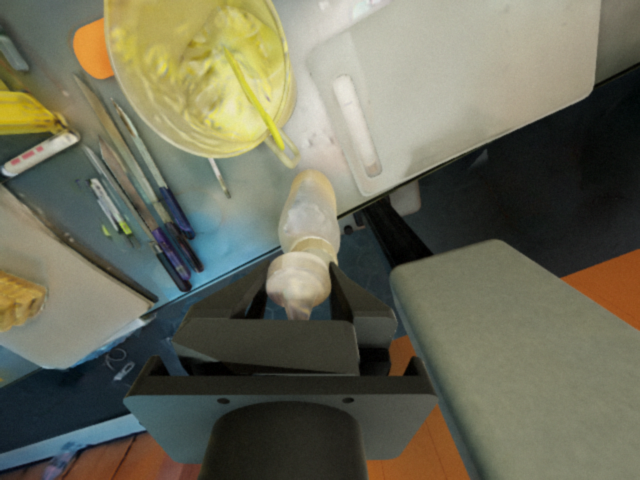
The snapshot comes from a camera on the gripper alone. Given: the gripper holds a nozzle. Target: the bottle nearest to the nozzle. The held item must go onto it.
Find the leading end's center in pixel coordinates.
(298, 272)
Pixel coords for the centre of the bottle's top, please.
(313, 268)
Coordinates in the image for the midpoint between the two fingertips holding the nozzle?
(299, 267)
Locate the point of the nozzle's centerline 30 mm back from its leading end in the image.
(295, 307)
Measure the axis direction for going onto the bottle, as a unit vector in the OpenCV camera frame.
[-0.03, -0.47, 0.88]
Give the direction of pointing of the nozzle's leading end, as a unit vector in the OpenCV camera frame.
[-0.01, -0.61, 0.79]
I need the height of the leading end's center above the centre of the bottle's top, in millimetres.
10.9 mm
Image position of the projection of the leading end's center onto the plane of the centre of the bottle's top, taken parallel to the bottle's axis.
(299, 264)
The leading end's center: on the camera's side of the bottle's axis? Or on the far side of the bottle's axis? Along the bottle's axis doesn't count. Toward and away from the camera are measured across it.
camera's side
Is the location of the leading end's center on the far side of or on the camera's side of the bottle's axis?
camera's side
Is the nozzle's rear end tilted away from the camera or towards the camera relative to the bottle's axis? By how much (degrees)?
away, 10°
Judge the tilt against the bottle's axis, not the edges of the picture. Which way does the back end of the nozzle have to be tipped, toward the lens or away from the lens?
Toward the lens
